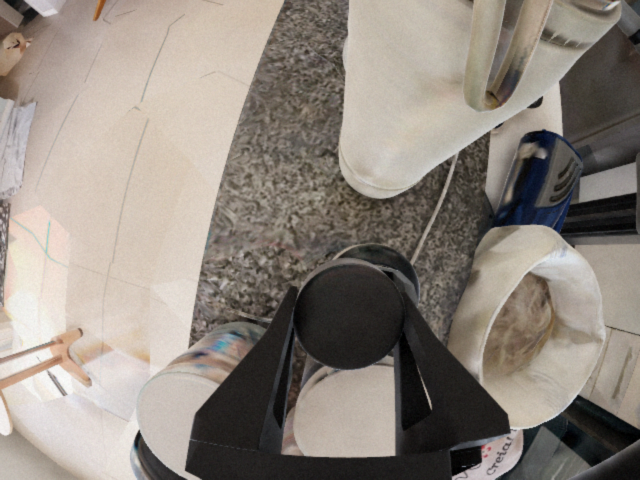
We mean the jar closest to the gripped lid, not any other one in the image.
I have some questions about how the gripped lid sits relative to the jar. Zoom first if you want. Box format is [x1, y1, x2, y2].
[210, 210, 480, 480]
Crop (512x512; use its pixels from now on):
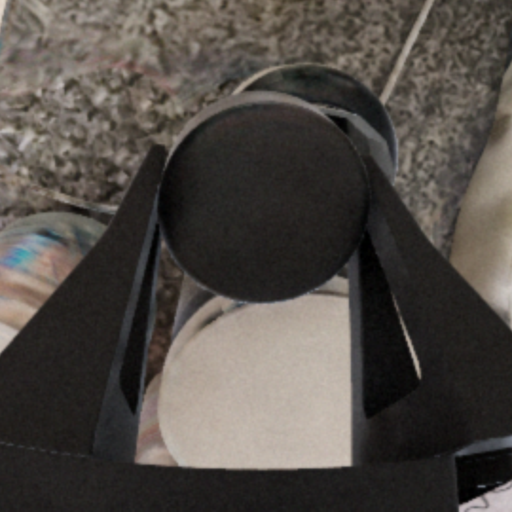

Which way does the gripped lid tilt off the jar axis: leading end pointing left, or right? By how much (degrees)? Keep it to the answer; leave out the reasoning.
1 deg left

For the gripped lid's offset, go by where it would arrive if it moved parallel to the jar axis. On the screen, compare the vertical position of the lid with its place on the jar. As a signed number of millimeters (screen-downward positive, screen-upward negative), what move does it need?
+3 mm

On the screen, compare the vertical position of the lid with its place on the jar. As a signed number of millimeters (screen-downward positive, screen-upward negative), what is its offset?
-3 mm

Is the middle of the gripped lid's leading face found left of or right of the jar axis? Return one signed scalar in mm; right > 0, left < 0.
-20

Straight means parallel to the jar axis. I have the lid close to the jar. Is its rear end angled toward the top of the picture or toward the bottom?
Bottom

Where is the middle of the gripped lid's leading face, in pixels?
[259, 184]

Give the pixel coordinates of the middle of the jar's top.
[325, 181]

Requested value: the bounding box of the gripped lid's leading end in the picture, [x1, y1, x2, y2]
[164, 90, 350, 269]

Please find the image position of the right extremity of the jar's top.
[395, 179]

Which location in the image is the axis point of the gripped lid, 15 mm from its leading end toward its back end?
[265, 203]

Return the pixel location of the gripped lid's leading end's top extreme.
[260, 89]

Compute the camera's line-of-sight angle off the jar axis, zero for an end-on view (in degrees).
15

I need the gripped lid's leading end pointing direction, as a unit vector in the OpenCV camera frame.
[0.00, -0.07, 1.00]

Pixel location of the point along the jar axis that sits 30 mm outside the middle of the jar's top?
[349, 206]

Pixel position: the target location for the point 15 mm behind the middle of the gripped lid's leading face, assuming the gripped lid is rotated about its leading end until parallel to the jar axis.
[263, 197]

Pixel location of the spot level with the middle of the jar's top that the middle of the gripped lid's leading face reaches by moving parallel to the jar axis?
[254, 171]
